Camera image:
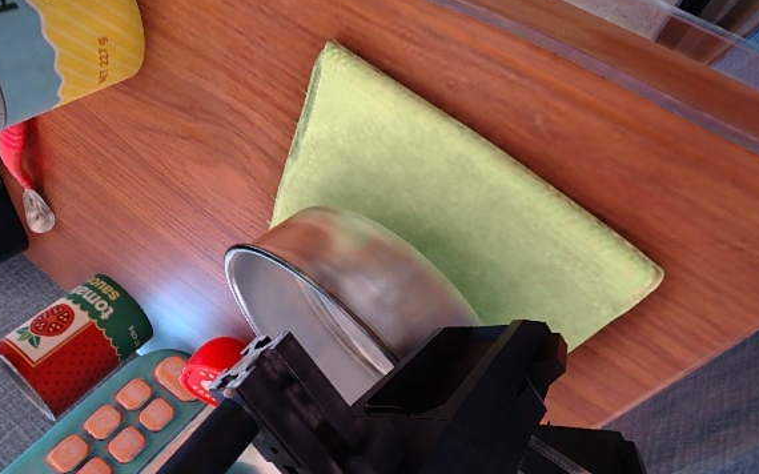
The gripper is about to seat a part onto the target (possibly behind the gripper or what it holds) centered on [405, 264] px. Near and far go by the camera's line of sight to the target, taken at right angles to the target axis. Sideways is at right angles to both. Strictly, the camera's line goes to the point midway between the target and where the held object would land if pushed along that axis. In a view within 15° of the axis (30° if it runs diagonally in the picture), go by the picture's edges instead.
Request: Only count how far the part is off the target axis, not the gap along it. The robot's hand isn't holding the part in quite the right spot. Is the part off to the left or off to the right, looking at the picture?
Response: It's off to the right.

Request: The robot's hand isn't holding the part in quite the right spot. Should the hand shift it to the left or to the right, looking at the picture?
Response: It should shift it to the left.

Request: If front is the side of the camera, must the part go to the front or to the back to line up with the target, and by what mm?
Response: To the front, 12.0 mm.

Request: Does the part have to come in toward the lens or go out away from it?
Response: in

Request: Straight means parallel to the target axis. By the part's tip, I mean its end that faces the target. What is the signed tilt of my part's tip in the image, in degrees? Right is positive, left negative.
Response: 5°

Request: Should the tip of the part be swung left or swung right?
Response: It should be swung left.

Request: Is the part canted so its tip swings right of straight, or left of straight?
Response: Right

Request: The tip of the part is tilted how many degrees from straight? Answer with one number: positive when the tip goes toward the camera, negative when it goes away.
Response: +11°

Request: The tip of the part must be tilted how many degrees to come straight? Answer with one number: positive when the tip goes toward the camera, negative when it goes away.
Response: -11°

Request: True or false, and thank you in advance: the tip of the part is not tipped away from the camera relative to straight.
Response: True
